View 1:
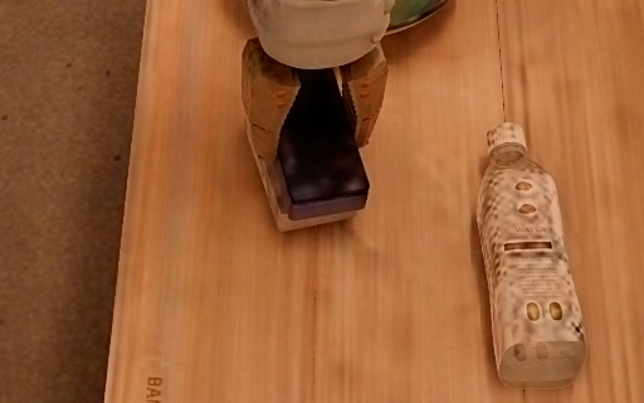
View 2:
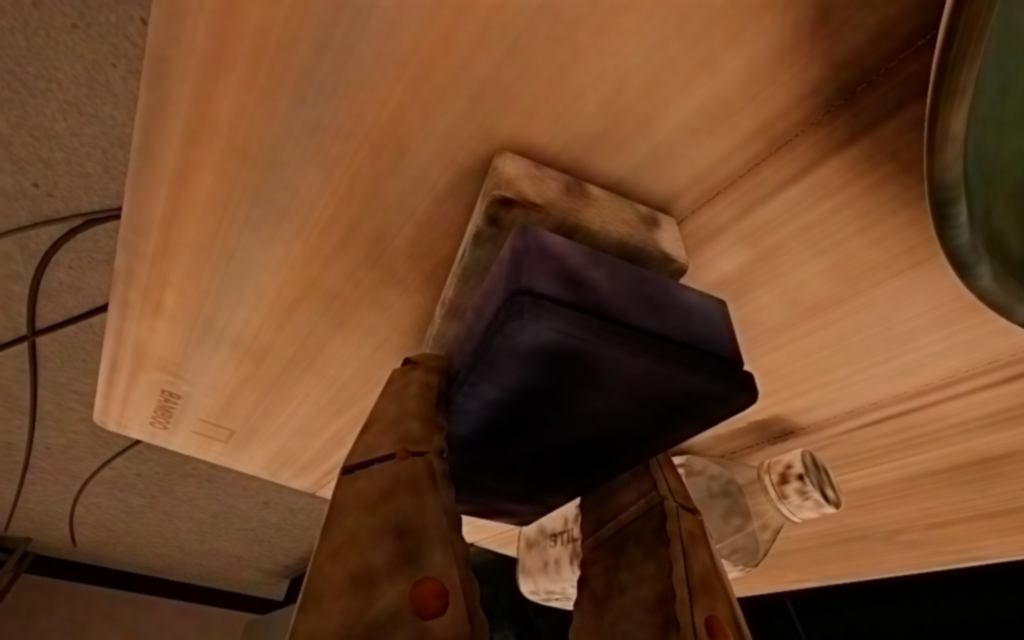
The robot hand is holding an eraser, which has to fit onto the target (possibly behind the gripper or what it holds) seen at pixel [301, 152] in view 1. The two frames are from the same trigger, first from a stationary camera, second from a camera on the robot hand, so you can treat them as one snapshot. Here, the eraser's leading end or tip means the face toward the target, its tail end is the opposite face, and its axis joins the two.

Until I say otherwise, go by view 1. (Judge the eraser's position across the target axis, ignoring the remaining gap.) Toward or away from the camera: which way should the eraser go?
Away from the camera

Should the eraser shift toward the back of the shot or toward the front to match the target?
Toward the back

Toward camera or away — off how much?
3 mm toward the camera.

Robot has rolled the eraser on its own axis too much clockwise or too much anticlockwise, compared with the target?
clockwise

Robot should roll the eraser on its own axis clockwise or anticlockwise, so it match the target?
anticlockwise

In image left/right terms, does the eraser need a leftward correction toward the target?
Yes

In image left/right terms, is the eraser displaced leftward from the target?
No

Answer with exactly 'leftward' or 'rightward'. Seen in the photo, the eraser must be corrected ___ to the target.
leftward

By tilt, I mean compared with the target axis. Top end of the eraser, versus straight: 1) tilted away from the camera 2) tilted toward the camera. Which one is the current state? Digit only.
2

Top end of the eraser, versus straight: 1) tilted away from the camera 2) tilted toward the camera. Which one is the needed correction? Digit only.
1

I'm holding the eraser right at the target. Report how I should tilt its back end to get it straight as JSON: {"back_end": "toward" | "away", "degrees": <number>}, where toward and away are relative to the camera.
{"back_end": "away", "degrees": 3.1}

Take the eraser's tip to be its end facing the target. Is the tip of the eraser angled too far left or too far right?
Too far left

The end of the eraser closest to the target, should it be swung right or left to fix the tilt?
It should be swung right.
